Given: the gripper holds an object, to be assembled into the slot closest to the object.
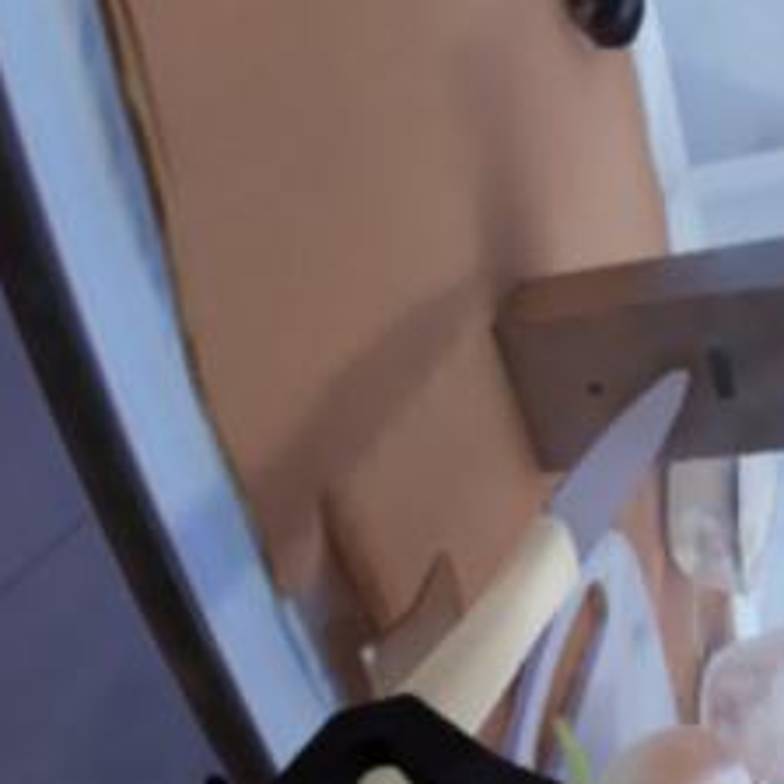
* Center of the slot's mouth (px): (721, 373)
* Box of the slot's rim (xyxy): [706, 347, 735, 399]
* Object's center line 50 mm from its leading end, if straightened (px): (662, 474)
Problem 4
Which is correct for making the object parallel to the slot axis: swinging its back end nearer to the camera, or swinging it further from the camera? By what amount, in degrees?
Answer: Further, 7 degrees
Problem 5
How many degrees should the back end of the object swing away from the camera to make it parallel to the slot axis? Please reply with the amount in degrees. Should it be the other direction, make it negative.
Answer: 7
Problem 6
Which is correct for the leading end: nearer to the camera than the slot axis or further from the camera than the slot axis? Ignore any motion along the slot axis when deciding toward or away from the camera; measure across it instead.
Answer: Nearer
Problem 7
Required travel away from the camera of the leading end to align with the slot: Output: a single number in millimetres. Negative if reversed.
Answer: 3.2
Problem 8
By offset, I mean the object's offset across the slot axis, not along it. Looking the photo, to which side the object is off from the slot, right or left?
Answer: Left
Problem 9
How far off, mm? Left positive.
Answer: 10.4 mm
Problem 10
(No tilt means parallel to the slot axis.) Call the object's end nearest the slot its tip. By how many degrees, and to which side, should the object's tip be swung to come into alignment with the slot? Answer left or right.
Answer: 10 degrees, left
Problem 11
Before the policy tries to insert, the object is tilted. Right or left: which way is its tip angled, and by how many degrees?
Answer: Right, 10 degrees
